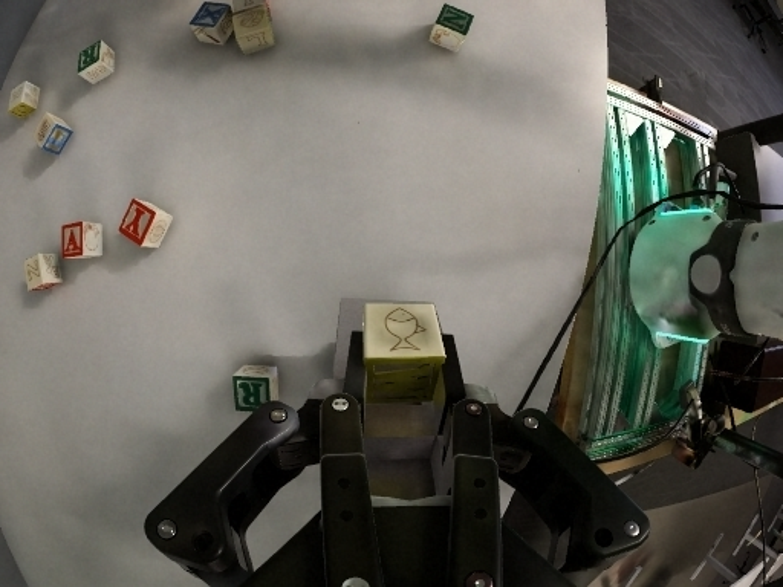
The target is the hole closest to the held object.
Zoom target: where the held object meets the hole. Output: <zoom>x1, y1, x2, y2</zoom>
<zoom>250, 300, 460, 510</zoom>
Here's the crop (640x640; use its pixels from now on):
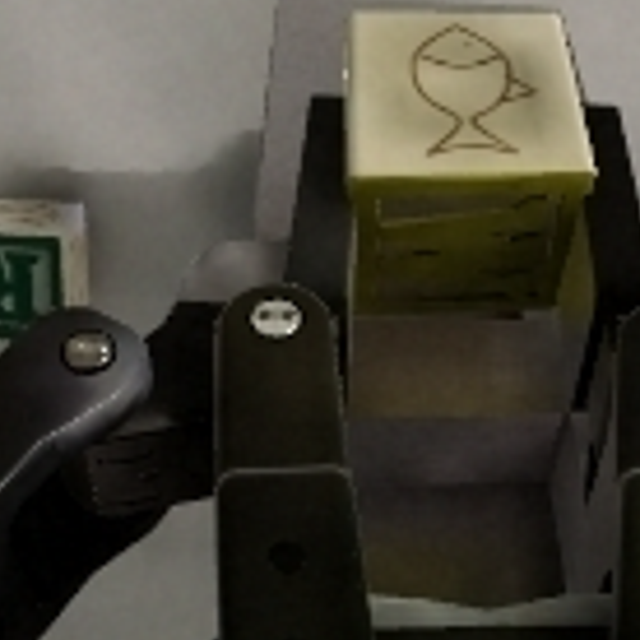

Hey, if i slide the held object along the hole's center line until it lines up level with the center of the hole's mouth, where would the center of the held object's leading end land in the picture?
[438, 285]

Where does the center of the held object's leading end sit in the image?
[446, 230]

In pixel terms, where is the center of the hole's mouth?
[441, 245]

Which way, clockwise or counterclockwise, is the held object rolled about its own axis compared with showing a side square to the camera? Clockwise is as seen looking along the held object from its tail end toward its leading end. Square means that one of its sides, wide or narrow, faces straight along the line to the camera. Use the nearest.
counterclockwise

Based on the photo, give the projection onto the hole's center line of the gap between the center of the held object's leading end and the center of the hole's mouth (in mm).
11.8

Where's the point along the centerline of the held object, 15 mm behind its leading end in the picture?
[456, 162]

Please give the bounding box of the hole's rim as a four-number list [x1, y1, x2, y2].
[341, 174, 554, 322]

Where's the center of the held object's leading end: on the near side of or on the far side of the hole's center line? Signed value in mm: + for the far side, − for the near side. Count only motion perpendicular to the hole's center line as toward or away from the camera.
-8.8

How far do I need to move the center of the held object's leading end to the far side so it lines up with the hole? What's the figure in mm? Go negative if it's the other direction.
+8.8

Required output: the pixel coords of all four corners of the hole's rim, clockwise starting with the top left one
[342, 174], [526, 180], [554, 322], [341, 319]

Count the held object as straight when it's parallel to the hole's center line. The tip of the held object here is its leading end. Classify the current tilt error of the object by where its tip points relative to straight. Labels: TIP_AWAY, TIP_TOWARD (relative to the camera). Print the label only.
TIP_AWAY

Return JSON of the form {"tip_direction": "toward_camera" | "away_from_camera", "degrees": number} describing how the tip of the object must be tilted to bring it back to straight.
{"tip_direction": "toward_camera", "degrees": 8}

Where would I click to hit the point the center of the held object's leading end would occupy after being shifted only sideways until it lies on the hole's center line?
[449, 190]

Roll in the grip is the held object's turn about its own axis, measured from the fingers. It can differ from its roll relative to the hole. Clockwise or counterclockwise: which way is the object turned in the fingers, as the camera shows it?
counterclockwise

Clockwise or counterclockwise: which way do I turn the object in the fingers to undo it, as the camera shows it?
clockwise

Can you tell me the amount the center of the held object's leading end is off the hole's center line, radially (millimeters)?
8.8
